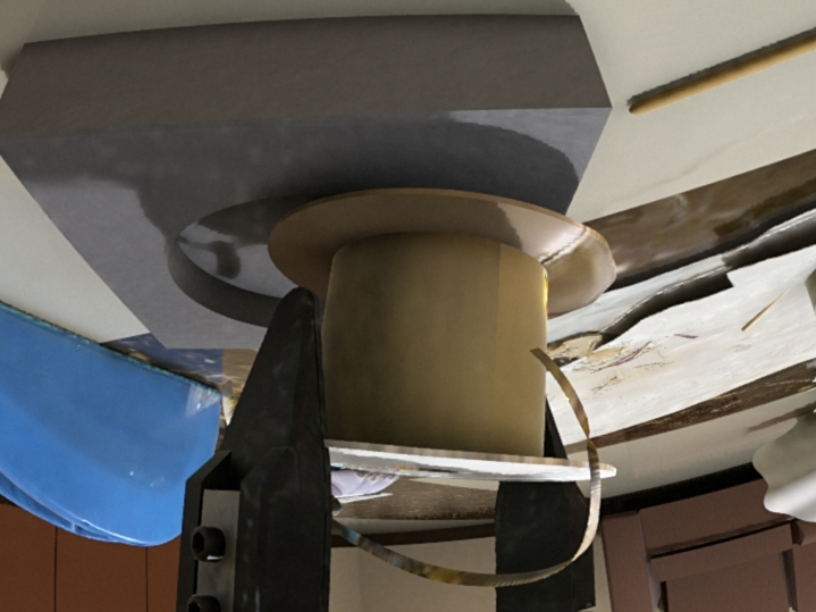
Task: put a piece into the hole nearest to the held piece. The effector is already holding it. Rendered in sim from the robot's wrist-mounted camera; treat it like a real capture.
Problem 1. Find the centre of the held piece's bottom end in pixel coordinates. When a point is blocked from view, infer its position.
(442, 273)

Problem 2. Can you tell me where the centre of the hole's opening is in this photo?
(328, 279)

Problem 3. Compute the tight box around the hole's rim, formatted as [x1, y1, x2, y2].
[168, 194, 483, 333]

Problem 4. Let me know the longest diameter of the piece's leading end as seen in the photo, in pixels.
346 px

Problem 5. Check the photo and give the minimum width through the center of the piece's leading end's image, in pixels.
132 px

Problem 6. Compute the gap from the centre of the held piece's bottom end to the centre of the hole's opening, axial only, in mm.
8.3 mm

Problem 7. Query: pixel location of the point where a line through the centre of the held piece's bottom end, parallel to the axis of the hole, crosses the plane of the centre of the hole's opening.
(438, 240)

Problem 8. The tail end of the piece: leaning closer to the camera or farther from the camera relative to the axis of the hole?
Farther

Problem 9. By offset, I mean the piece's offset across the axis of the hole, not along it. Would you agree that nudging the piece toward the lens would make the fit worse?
Yes

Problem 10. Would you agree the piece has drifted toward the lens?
Yes

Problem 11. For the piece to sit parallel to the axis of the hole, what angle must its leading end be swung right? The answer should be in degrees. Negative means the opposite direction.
-10

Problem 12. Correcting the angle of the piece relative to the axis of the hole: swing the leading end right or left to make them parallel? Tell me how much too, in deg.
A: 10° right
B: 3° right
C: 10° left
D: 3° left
C
